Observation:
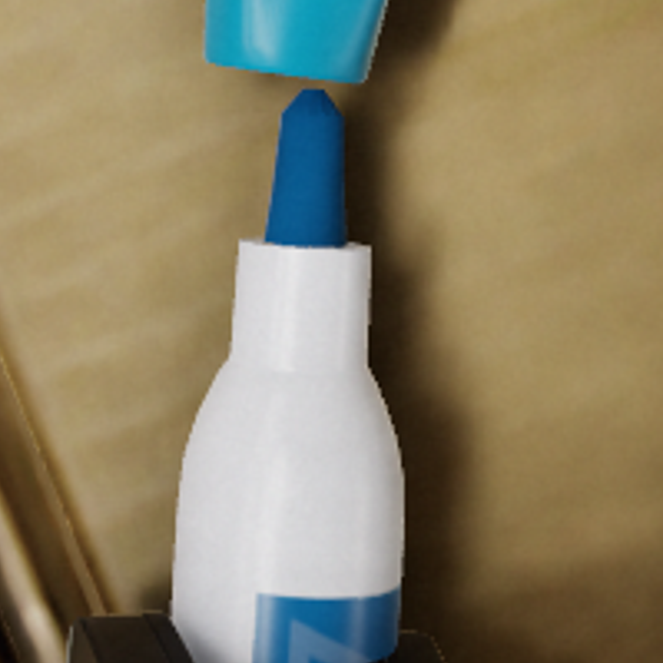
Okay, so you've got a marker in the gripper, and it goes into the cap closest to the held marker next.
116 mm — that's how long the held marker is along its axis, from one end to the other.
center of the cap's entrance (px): [283, 73]
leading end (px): [313, 88]
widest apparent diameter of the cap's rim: 146 px
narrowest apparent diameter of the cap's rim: 3 px
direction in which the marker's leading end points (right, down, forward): [0.05, -1.00, -0.05]
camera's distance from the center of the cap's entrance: 16.3 cm
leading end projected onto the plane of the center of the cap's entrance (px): [315, 77]
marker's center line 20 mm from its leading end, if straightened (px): [276, 343]
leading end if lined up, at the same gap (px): [282, 85]
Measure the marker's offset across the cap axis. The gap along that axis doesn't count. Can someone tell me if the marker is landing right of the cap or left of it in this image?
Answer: It's landing right of it.
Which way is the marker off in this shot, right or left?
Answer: It's off to the right.
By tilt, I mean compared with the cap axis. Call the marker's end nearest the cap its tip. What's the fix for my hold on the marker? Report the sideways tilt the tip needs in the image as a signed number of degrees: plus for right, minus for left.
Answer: 5°
